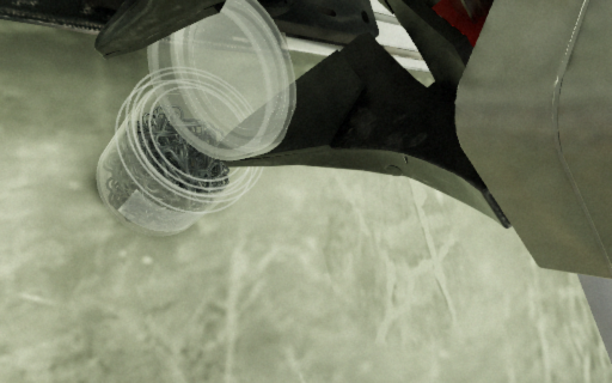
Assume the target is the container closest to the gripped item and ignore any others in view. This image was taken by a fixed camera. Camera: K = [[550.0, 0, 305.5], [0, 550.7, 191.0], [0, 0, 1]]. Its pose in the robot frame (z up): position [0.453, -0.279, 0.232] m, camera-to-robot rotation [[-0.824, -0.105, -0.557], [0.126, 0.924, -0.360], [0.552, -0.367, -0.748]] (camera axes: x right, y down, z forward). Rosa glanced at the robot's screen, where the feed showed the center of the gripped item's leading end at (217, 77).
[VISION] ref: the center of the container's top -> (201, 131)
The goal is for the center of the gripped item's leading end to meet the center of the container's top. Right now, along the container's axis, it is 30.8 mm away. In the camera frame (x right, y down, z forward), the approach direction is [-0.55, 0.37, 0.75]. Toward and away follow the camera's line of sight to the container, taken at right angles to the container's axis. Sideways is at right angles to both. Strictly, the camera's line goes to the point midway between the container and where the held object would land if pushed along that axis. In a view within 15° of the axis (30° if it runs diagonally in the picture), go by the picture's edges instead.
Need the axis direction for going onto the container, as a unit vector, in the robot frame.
[0.00, 0.00, -1.00]

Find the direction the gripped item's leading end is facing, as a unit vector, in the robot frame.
[0.31, -0.19, -0.93]

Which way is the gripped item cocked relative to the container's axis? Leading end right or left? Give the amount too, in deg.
left, 21 degrees
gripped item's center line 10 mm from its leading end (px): (237, 69)
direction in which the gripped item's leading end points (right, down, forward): [-0.79, 0.14, 0.60]
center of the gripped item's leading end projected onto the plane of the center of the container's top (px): (183, 118)
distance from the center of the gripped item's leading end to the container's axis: 8.6 mm
